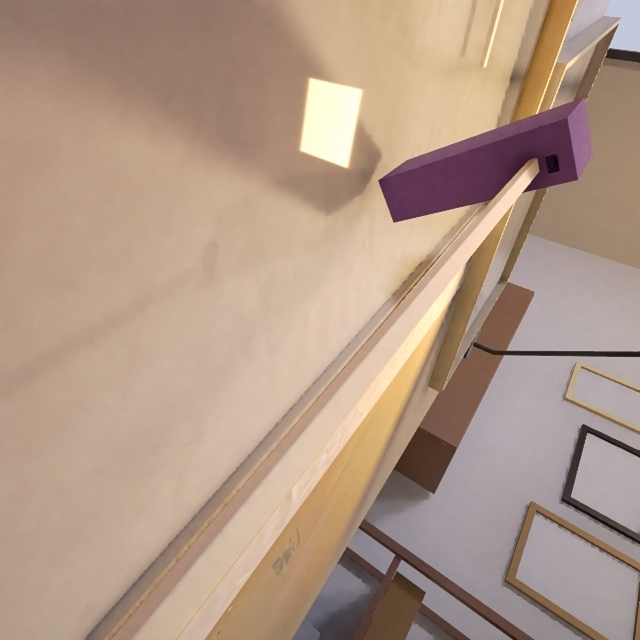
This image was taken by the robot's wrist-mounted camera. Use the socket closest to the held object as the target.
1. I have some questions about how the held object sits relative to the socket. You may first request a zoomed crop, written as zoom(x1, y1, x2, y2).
zoom(490, 110, 590, 210)
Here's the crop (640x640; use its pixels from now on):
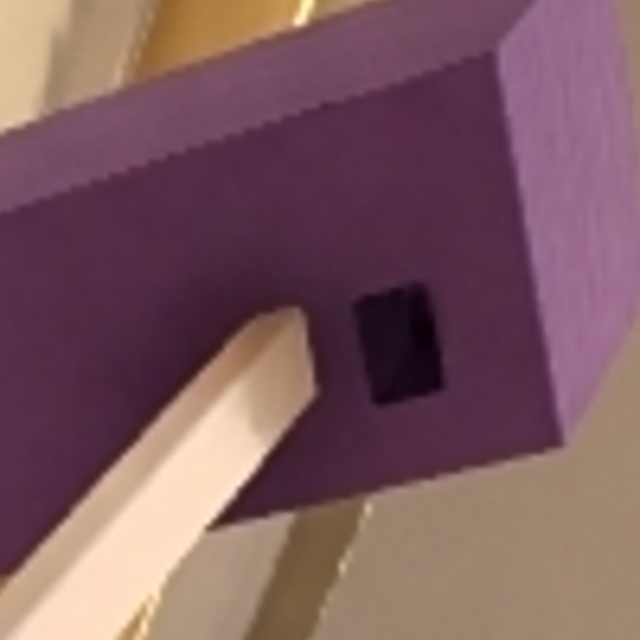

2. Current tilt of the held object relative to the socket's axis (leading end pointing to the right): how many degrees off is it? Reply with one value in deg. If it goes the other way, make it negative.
0

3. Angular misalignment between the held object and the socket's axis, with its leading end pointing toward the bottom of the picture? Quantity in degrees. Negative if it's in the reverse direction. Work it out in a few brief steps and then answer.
Leading end at (282, 357)
30 mm back along its center line: (150, 519)
If it were straight, that would be at (148, 525)
The difference has a component of 6.7 px toward the top of the picture
At about 17.21 px/mm, that's 6.7 / 17.21 = 0.4 mm
Its back end leans asin(0.4 / 30) = 1° that way, so its leading end points toward the bottom of the picture
Final answer: 1

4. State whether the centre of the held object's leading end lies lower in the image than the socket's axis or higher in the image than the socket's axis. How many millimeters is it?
1.8 mm lower

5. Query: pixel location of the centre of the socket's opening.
(399, 345)

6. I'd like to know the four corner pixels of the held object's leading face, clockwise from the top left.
(247, 319), (301, 305), (317, 395), (264, 408)

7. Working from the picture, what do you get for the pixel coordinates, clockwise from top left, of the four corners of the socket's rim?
(351, 299), (426, 278), (447, 390), (373, 409)

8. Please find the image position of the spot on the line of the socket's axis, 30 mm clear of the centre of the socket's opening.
(277, 515)

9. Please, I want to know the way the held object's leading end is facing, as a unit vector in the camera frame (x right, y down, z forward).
[0.58, -0.55, 0.61]

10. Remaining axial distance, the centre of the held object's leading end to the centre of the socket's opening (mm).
1.4 mm

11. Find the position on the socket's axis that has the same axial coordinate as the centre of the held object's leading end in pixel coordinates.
(394, 352)

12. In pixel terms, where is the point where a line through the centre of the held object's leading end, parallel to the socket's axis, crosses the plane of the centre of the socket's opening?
(287, 350)
